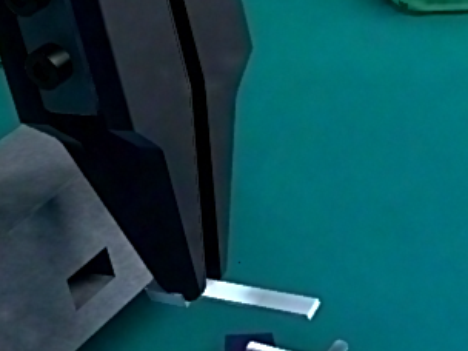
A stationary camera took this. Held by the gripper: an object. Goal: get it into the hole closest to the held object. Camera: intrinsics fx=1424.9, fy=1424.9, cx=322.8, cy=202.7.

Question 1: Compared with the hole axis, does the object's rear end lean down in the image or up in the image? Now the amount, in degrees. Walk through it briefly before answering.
Leading end at (160, 277)
20 mm back along its center line: (266, 297)
If it were straight, that would be at (271, 292)
The difference has a component of 5.2 px down in the image
At about 6.98 px/mm, that's 5.2 / 6.98 = 0.7 mm
Its rear end leans asin(0.7 / 20) = 2° that way, so its leading end points up in the image
Answer: 2° down

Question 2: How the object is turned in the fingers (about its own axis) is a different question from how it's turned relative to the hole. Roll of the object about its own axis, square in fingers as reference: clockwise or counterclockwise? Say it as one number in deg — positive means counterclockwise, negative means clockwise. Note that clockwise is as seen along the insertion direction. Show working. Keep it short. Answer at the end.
Across its leading end, its midline runs from (148, 295) to (172, 261)
Square in the fingers, that would run from (145, 290) to (174, 266)
So it's rolled about 16° counterclockwise
Answer: +16

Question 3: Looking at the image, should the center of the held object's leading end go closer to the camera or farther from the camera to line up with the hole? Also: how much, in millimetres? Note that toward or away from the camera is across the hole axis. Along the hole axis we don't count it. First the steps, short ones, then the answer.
Leading end at (160, 277), hole at (91, 278)
Gap along the axis ≈ 12.0 mm
Pushed straight in, it lands at (98, 269)
Its miss has a component of 5.9 px farther from the camera
Scale that way ≈ 4.16 px/mm
Offset = 5.9 / 4.16 = 1.4 mm
Answer: 1.4 mm closer

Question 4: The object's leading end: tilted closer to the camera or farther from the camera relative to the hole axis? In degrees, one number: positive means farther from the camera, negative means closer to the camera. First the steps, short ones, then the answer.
If it were straight, the object would be seen about 53° from end-on
It's seen about 50° from end-on
Its rear end leans 53 - 50 = 3° closer to the camera, so its leading end points farther from the camera
Answer: +3

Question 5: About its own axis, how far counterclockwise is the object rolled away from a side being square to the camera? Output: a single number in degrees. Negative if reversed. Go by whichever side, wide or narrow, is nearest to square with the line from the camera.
-36

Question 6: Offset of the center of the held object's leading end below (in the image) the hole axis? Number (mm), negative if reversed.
-1.5

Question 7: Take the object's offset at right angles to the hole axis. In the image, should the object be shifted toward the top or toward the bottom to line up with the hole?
Toward the bottom

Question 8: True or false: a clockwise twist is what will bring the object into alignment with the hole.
True

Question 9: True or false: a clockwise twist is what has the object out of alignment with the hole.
False

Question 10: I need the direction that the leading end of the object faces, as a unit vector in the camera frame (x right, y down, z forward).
[-0.82, -0.11, 0.56]
